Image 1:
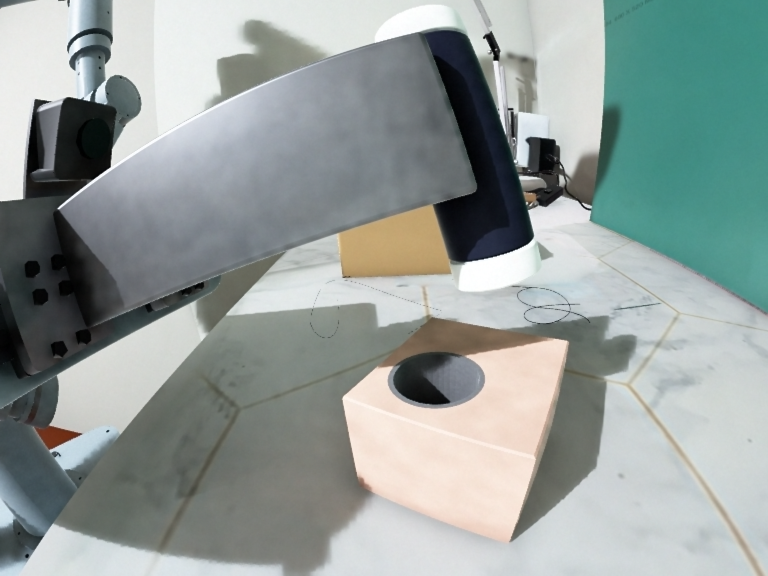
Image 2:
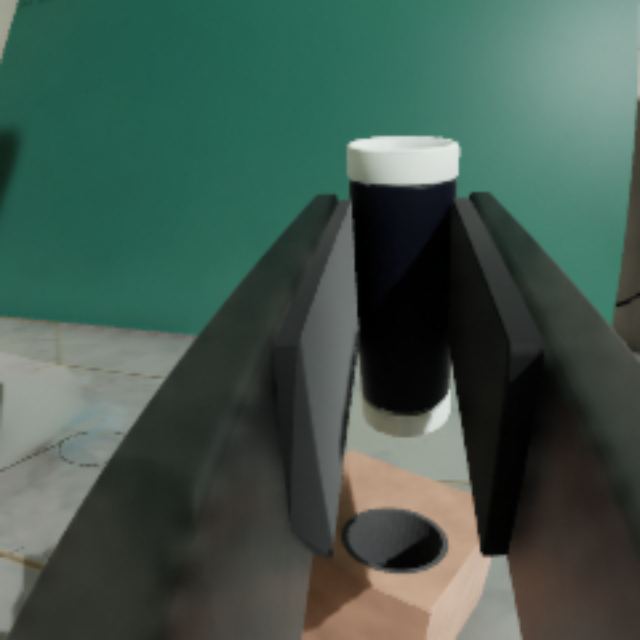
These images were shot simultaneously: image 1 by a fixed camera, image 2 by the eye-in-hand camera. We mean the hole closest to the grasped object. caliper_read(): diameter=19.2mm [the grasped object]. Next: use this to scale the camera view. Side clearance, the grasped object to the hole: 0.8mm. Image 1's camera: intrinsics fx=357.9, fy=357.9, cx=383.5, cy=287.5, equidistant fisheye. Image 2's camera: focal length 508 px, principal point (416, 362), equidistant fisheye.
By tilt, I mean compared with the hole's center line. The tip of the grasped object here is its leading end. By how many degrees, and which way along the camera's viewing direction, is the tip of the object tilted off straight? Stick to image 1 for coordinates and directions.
6° toward the camera
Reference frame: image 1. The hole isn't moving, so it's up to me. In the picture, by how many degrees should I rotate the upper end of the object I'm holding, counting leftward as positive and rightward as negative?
-15°
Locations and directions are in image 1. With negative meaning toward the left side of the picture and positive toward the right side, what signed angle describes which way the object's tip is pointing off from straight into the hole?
+15°
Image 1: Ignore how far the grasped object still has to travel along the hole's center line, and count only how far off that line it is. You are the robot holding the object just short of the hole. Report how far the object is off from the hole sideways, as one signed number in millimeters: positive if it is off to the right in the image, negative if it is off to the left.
+13.7 mm
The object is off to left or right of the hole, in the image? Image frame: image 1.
Right
